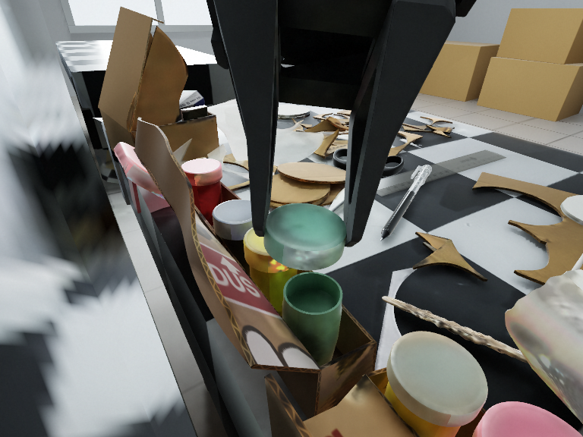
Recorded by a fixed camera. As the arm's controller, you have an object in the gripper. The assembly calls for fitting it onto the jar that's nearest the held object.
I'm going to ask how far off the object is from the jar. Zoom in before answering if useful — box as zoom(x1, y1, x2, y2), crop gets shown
zoom(240, 200, 410, 370)
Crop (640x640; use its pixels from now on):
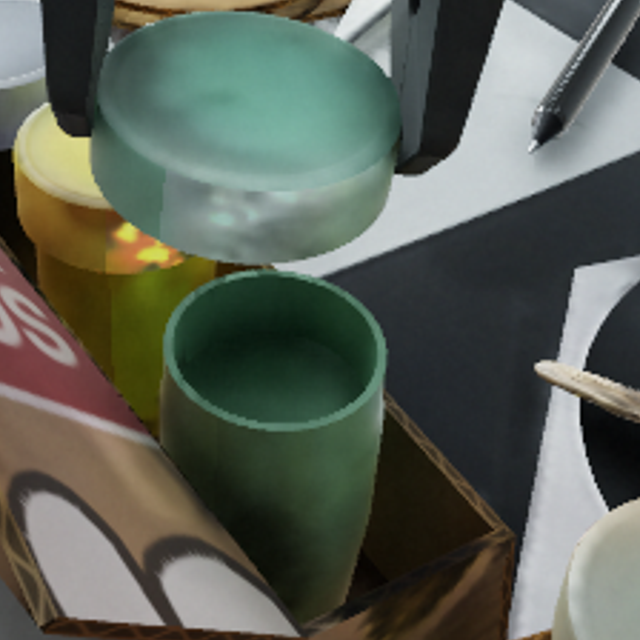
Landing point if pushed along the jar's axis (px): [231, 346]
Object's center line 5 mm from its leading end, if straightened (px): [241, 121]
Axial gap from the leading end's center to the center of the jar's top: 25.9 mm
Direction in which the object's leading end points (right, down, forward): [-0.09, 0.82, 0.56]
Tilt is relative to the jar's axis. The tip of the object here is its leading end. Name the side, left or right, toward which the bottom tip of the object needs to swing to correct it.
right
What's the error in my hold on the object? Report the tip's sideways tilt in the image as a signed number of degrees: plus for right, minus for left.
-4°
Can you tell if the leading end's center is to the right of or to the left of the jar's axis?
Left
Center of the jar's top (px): [274, 344]
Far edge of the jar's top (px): [277, 269]
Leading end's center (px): [239, 161]
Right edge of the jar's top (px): [387, 351]
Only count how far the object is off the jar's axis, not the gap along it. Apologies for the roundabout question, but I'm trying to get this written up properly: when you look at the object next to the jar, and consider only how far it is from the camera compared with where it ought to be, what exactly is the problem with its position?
It's too close to the camera
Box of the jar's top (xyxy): [163, 269, 386, 430]
